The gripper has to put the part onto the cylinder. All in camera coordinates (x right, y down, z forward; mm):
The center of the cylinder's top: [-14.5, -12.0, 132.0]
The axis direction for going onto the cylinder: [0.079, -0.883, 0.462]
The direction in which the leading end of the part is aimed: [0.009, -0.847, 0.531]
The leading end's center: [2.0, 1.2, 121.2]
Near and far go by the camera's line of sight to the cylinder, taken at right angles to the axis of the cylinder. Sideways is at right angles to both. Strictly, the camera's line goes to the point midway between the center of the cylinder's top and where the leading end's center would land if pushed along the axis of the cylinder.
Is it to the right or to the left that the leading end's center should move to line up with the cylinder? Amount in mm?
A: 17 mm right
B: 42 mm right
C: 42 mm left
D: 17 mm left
D
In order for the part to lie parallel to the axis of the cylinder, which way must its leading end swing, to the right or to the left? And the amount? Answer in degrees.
right, 4°
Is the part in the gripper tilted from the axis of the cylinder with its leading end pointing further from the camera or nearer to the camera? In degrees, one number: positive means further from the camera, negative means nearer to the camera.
5
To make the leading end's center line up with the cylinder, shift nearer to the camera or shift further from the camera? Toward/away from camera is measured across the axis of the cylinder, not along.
further
